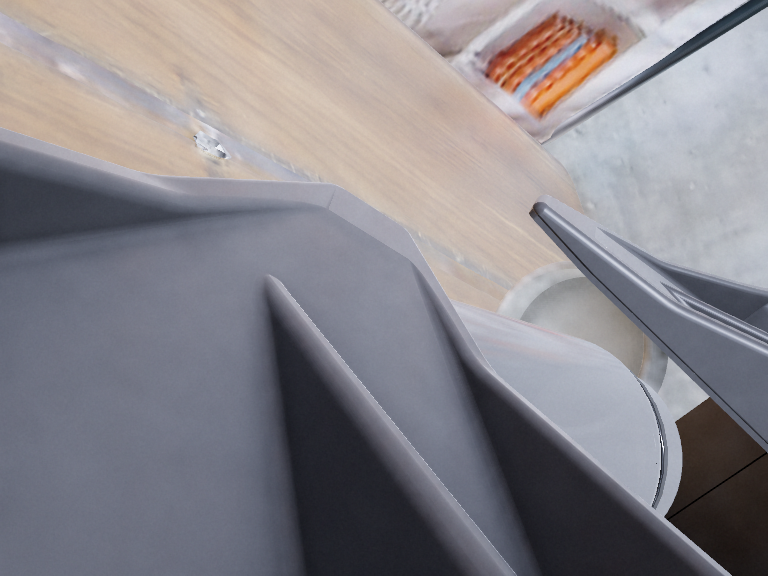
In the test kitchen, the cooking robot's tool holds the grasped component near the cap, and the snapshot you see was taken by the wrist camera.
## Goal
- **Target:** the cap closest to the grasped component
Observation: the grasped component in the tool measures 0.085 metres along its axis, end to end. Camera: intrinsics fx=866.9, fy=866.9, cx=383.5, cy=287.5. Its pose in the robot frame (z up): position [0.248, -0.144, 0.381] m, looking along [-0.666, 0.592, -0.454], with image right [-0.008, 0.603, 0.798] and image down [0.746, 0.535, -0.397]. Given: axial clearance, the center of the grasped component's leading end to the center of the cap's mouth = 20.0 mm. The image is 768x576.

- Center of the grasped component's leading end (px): (594, 455)
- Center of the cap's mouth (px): (563, 346)
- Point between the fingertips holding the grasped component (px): (258, 319)
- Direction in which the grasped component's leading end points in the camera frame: [0.64, 0.19, 0.74]
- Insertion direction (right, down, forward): [0.57, 0.18, 0.80]
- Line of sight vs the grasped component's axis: 26.8°
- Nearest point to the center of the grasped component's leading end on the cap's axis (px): (520, 331)
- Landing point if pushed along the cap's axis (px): (633, 458)
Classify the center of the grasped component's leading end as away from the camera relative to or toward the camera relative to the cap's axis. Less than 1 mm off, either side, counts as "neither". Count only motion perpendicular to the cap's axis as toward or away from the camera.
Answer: Toward
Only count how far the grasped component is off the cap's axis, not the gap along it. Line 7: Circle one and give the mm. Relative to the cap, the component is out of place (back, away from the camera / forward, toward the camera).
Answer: Forward, toward the camera, 18 mm
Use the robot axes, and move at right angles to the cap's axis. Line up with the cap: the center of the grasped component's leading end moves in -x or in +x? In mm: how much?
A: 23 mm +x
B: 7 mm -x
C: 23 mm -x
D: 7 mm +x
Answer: C
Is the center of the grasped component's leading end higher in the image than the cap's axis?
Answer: No
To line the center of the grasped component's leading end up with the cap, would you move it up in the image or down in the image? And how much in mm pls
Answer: Up, 18 mm
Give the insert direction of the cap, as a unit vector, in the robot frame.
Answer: [-0.40, 0.92, 0.01]
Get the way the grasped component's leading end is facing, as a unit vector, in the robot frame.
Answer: [-0.36, 0.93, 0.10]
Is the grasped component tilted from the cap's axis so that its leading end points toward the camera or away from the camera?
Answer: Toward
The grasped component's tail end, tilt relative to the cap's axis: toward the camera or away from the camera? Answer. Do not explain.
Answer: Away
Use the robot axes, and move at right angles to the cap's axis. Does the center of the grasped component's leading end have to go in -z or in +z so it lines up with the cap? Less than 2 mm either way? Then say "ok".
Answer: -z
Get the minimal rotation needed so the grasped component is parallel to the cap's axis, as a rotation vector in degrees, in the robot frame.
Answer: [-5, -2, 3]
